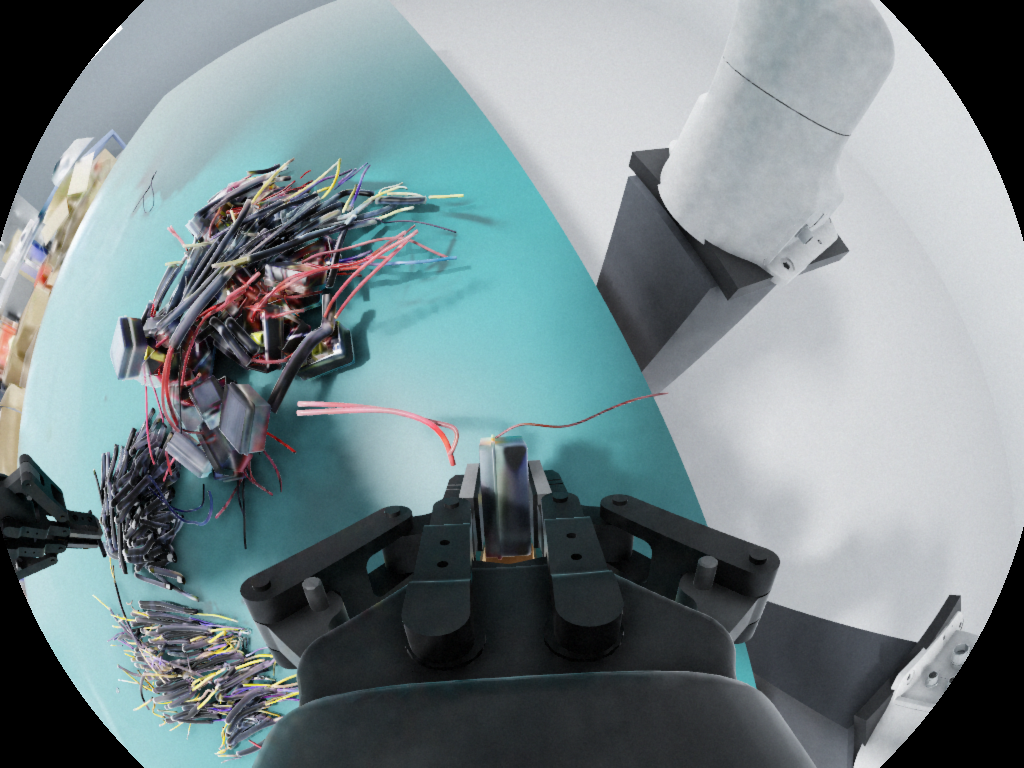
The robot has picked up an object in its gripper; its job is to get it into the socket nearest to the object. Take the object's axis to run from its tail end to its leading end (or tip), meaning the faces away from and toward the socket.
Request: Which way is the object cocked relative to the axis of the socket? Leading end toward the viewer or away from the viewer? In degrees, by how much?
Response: toward, 2°
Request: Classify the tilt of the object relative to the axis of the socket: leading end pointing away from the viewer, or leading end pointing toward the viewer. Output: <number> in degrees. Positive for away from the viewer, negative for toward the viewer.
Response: -2
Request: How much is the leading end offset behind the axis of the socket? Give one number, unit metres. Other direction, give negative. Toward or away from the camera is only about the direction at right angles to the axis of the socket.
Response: +0.0054
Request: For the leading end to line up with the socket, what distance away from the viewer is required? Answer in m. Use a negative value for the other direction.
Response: -0.0054
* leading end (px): (507, 547)
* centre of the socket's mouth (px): (508, 561)
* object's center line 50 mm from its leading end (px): (500, 431)
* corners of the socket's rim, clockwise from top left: (484, 545), (532, 543), (536, 579), (478, 581)
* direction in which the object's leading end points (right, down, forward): [0.05, 1.00, 0.00]
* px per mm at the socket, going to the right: 2.4
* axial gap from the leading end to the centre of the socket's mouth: 0.0037 m
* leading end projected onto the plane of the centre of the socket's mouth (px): (507, 555)
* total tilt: 2°
